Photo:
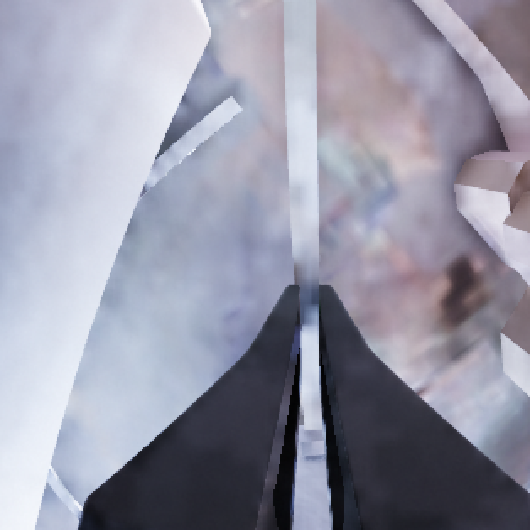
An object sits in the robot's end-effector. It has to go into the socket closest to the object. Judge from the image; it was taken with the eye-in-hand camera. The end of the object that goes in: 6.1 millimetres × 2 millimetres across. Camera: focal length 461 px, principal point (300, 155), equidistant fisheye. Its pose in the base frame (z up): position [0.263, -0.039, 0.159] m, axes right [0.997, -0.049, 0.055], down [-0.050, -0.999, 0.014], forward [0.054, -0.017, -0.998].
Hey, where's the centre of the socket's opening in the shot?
(319, 450)
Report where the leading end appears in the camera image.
(313, 427)
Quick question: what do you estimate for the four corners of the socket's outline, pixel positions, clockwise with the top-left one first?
(300, 442), (336, 439), (339, 458), (302, 461)
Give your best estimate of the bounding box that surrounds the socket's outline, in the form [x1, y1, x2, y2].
[300, 439, 339, 461]
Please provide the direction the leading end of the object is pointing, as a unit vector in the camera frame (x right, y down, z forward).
[0.03, 0.92, 0.39]
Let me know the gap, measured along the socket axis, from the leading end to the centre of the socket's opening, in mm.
8.3 mm
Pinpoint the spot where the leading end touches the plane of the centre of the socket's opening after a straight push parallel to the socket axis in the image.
(313, 439)
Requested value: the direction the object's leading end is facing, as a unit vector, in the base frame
[0.00, -0.93, -0.37]
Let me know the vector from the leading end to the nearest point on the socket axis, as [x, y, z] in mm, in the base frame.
[1.5, -1.9, 4.1]
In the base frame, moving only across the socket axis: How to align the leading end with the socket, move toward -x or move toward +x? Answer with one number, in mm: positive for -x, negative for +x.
-1.5
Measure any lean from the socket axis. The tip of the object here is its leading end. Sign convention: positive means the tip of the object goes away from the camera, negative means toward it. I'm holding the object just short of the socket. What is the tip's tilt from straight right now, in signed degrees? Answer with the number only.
-3
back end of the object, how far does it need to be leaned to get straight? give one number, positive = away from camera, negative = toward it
-3°
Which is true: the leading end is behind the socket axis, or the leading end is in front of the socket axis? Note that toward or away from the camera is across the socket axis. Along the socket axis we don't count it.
Behind
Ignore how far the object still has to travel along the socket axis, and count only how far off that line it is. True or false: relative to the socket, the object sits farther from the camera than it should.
True
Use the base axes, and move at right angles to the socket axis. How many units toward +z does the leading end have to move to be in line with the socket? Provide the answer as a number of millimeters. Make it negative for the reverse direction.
4.1
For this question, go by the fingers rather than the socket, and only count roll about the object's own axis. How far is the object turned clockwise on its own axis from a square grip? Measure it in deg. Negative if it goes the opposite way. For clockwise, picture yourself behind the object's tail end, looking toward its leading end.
0
